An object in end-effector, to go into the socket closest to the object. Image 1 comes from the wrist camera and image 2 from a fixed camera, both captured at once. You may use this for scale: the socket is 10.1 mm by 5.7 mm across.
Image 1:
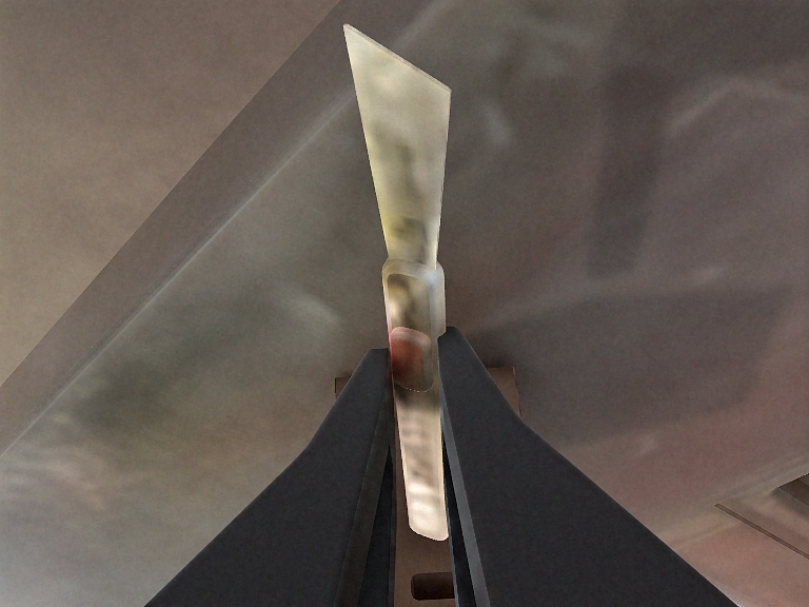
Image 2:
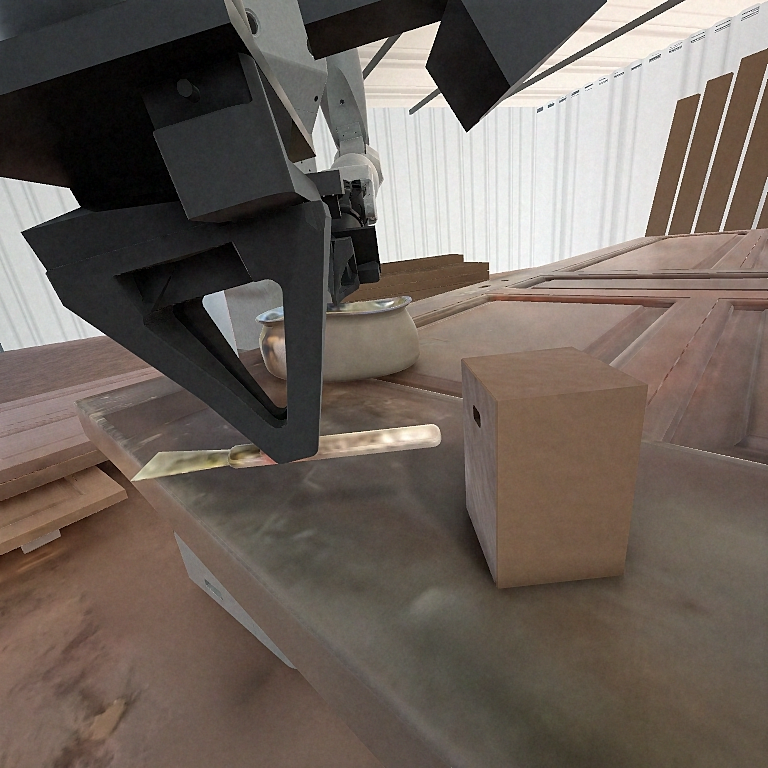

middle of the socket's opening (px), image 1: [435, 585]
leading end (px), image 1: [431, 531]
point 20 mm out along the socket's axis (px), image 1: [432, 540]
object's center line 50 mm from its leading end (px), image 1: [419, 376]
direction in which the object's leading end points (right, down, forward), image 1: [0.06, 0.67, 0.74]
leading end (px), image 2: [440, 434]
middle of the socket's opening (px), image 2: [476, 416]
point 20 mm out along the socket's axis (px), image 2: [420, 422]
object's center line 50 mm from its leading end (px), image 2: [300, 449]
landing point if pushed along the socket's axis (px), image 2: [477, 430]
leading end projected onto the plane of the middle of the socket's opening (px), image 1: [433, 560]
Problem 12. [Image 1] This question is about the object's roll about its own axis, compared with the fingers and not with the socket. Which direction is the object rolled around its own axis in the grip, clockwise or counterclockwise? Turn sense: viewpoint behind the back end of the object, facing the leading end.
clockwise
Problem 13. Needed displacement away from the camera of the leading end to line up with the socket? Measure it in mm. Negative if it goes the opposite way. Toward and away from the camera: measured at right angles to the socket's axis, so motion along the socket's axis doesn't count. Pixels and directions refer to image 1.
-6
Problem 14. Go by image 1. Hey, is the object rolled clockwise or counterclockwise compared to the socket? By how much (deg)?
clockwise, 23 degrees
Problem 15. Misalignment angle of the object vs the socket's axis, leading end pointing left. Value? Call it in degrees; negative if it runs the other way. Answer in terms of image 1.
0
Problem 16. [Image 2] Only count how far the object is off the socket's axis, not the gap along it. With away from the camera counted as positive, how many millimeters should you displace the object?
-2 mm
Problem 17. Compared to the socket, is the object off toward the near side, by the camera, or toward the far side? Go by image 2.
Toward the far side, 2 mm.
